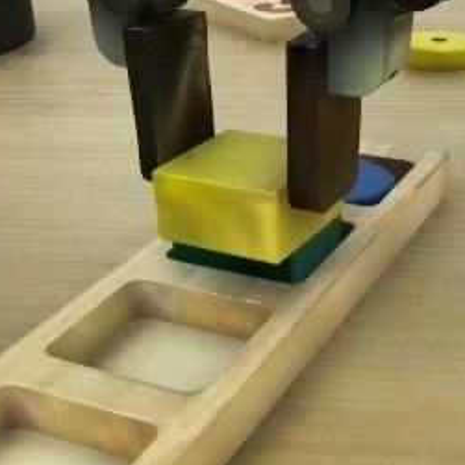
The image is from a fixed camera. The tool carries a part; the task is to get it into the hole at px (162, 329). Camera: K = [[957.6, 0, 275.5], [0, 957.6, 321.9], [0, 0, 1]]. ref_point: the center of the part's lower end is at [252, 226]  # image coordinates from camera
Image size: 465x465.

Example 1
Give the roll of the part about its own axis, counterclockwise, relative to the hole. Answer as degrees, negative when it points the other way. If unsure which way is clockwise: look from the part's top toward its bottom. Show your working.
Across its bottom, its midline runs from [196, 214] to [313, 238]
Matched to the hole, that would run from [193, 216] to [315, 236]
So it's rolled about 4° clockwise
So: -4
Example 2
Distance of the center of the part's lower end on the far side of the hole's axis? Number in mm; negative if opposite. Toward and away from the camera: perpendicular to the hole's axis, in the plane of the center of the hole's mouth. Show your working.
Bottom at [252, 226], hole at [162, 329]
Gap along the axis ≈ 16.1 mm
Pushed straight in, it lands at [255, 287]
Its miss has a component of 36.2 px to the far side
Scale that way ≈ 2.1 px/mm
Offset = 36.2 / 2.1 = 17.2 mm
So: 17.2
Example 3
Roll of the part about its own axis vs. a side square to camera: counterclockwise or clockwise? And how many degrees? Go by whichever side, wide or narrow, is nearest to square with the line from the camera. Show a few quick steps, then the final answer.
Across its bottom, its midline runs from [196, 214] to [313, 238]
Square to the camera, that would run from [184, 229] to [320, 222]
So it's rolled about 32° clockwise
So: clockwise, 32°
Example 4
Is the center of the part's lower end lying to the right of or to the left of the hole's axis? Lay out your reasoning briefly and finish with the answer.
Bottom at [252, 226], hole at [162, 329]
Gap along the axis ≈ 16.1 mm
Pushed straight in, it lands at [255, 287]
Its miss has a component of 94.7 px right
Scale that way ≈ 4.3 px/mm
Offset = 94.7 / 4.3 = 22.0 mm
So: right
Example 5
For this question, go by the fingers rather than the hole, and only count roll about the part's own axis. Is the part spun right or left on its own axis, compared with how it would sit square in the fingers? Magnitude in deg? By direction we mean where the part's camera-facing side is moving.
0°
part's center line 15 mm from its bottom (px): [249, 164]
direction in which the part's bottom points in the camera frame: [0.04, 0.87, 0.49]
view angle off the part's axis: 66°
